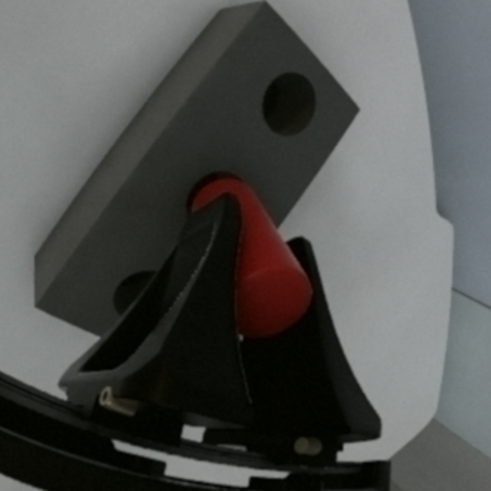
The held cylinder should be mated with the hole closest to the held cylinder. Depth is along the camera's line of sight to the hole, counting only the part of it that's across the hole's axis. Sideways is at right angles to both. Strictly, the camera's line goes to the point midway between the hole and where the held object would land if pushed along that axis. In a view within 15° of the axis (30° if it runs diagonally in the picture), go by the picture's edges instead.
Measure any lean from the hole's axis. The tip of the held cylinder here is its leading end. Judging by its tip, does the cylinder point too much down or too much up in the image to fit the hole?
up

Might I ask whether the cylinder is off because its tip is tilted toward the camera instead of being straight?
No
